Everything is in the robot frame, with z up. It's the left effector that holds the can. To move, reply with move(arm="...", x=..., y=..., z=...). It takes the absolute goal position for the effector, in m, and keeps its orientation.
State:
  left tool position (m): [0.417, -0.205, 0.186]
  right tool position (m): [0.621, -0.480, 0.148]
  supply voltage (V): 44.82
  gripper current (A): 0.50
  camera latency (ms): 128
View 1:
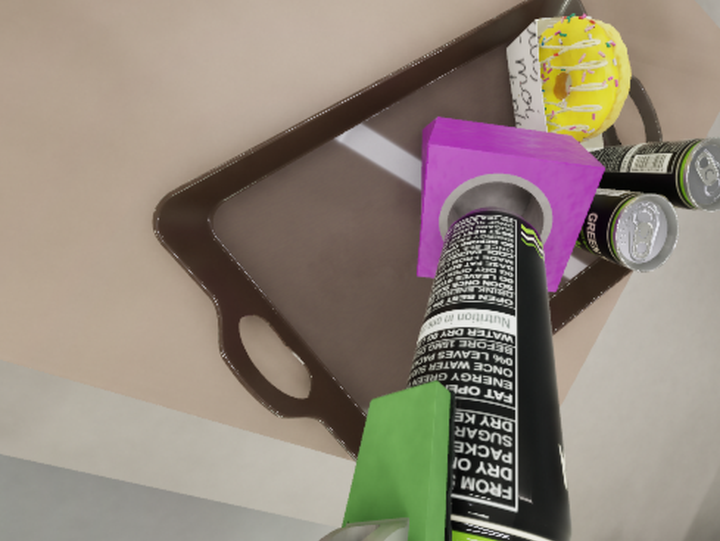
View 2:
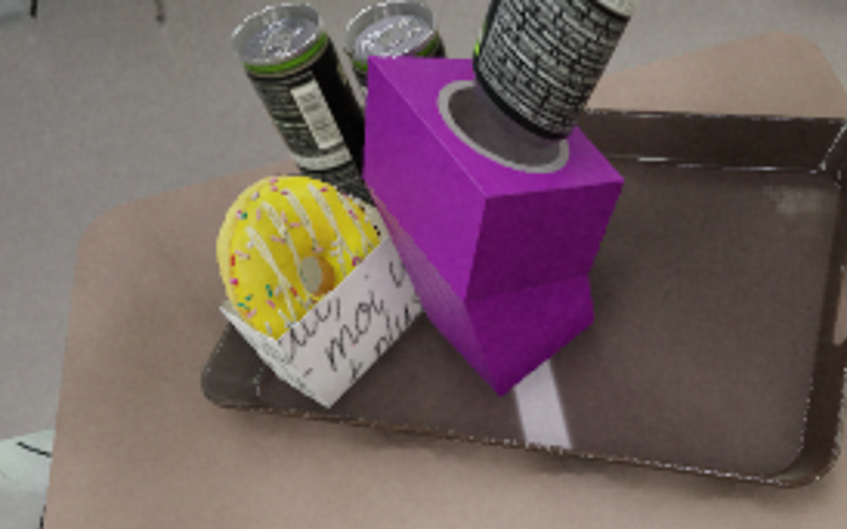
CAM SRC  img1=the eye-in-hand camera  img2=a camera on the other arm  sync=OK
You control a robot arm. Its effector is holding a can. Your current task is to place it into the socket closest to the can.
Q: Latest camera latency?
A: 128 ms
